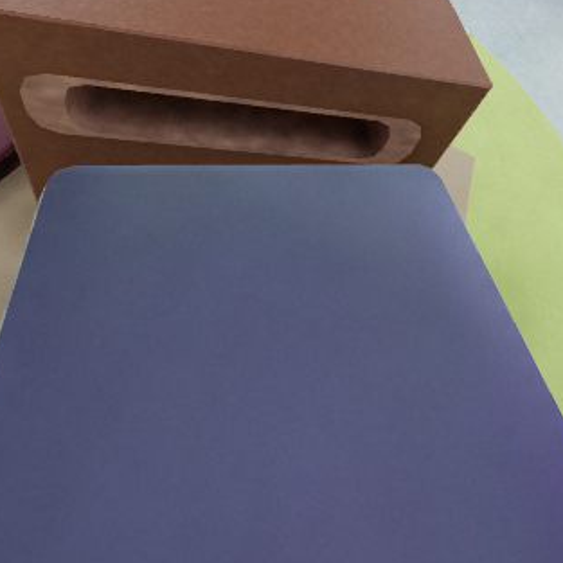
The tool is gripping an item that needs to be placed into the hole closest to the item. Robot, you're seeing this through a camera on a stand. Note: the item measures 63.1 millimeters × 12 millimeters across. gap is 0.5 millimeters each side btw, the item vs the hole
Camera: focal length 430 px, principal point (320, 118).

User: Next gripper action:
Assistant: Tilt the item's tail end 7° left and 4° farther from the camera, pivoting on its leading end. Shift the item 5 mm left and 6 mm farther from the camera. Then slide it straight in.
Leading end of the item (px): (263, 178)
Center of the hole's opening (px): (239, 126)
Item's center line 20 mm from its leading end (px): (279, 291)
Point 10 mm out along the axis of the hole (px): (236, 165)
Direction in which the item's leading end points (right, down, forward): [-0.20, -0.68, 0.70]
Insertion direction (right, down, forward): [-0.07, -0.73, 0.68]
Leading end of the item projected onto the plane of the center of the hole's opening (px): (265, 107)
